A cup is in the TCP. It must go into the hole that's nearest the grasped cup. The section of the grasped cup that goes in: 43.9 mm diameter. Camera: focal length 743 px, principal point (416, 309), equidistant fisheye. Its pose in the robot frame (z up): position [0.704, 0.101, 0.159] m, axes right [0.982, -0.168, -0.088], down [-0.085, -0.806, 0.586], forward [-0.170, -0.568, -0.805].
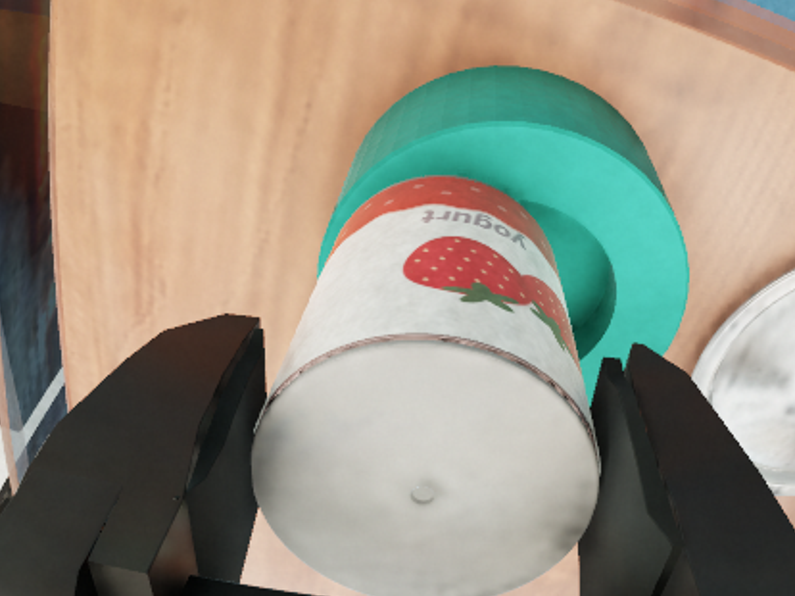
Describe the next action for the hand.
Tilt the cup's back end 7.7° away from the viewer, pivoting on its leading end. Move the cup 12.2 mm to the right and 7.8 mm away from the viewer. Then slide it straight in.
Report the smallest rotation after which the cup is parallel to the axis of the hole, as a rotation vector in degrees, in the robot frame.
[7, -2, 0]
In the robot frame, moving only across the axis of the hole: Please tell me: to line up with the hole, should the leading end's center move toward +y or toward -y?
-y
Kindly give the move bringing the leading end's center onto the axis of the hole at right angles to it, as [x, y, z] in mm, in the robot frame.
[10.8, -9.7, 0.0]
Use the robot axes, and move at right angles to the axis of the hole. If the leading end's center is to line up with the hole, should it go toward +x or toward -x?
+x
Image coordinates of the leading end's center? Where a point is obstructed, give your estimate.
(442, 281)
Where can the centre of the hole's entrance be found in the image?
(503, 300)
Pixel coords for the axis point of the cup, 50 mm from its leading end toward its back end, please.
(427, 445)
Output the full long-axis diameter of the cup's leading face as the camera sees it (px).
223 px
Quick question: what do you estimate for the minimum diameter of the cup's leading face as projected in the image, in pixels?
200 px
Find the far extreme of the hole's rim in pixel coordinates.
(496, 385)
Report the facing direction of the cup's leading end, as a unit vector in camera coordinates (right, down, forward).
[0.07, -0.47, 0.88]
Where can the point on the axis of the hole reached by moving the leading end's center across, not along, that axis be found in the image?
(503, 316)
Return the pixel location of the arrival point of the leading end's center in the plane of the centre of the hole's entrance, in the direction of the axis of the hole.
(444, 265)
